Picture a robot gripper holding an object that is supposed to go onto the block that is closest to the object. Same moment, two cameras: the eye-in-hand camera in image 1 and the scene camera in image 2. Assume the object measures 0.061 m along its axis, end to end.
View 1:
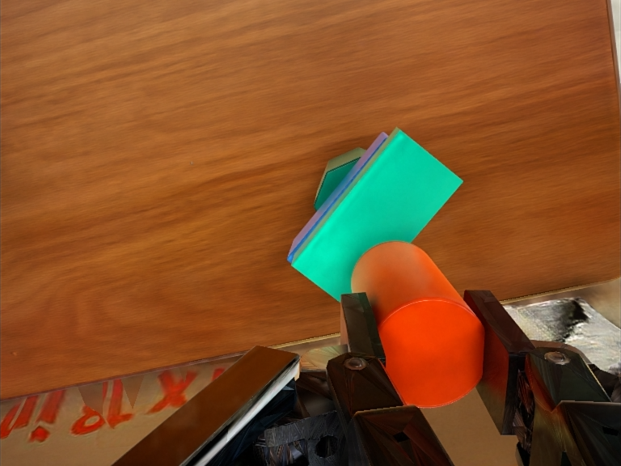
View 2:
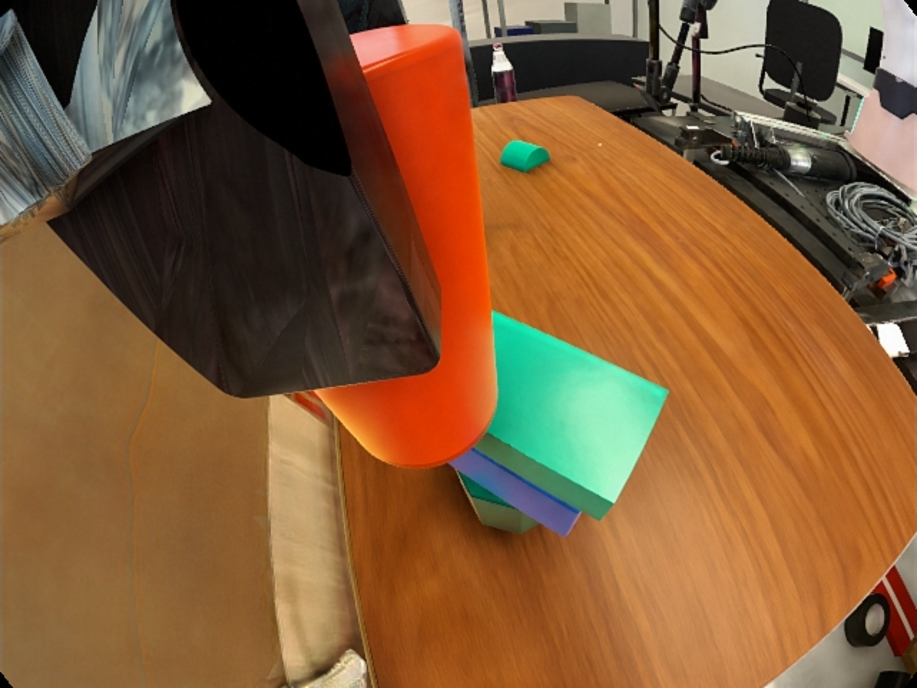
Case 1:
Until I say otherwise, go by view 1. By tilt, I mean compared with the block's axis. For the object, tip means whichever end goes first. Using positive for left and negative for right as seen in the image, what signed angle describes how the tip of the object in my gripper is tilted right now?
3.3°
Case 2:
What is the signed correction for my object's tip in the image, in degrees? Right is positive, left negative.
3.3°
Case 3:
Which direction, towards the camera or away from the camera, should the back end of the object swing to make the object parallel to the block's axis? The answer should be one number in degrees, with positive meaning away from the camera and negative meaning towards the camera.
0.0
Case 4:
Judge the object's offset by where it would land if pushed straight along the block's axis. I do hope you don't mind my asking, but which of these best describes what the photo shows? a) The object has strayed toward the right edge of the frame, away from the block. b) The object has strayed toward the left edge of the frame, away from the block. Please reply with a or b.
a
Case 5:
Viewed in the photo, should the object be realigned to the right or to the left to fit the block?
Left
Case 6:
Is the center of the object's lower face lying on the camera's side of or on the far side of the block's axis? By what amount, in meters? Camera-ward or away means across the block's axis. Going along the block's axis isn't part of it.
Far side, 0.0200 m
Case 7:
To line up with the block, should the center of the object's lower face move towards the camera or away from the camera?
Towards
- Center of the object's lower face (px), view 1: x=393, y=281
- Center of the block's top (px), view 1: x=375, y=224
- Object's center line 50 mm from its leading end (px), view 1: x=420, y=338
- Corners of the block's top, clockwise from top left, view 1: x=400, y=129, x=464, y=181, x=351, y=311, x=290, y=265
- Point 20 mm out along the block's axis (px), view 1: x=378, y=238
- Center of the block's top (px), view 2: x=516, y=377
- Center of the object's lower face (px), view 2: x=421, y=397
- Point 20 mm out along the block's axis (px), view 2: x=514, y=312
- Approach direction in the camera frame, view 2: [0.14, 0.63, 0.77]
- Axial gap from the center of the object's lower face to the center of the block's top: 0.0059 m
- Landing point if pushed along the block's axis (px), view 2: x=427, y=411
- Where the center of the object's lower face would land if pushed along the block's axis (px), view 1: x=392, y=276
